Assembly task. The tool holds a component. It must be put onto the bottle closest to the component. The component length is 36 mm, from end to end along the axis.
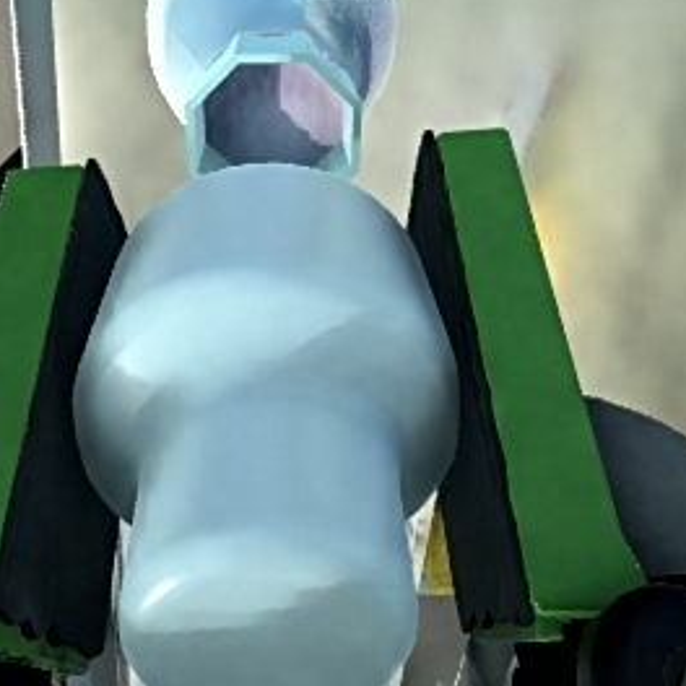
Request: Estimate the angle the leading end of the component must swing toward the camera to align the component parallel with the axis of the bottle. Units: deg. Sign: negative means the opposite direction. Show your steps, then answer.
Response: Leading end at x=269, y=296
30 mm back along its center line: x=269, y=555
If it were straight, that would be at x=268, y=549
The difference has a component of 6.5 px away from the camera
At about 10.02 px/mm, that's 6.5 / 10.02 = 0.6 mm
Its back end leans asin(0.6 / 30) = 1° that way, so its leading end points toward the camera
Answer: -1
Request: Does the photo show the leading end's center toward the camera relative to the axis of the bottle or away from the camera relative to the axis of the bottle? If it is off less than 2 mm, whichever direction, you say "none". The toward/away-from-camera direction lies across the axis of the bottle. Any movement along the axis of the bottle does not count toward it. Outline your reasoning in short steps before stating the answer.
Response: Leading end at x=269, y=296, bottle at x=273, y=140
Gap along the axis ≈ 30.9 mm
Pushed straight on, it lands at x=270, y=184
Its miss has a component of 44.0 px away from the camera
Scale that way ≈ 5.84 px/mm
Offset = 44.0 / 5.84 = 7.5 mm
Answer: Away
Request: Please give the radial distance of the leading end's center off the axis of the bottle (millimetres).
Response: 7.6 mm
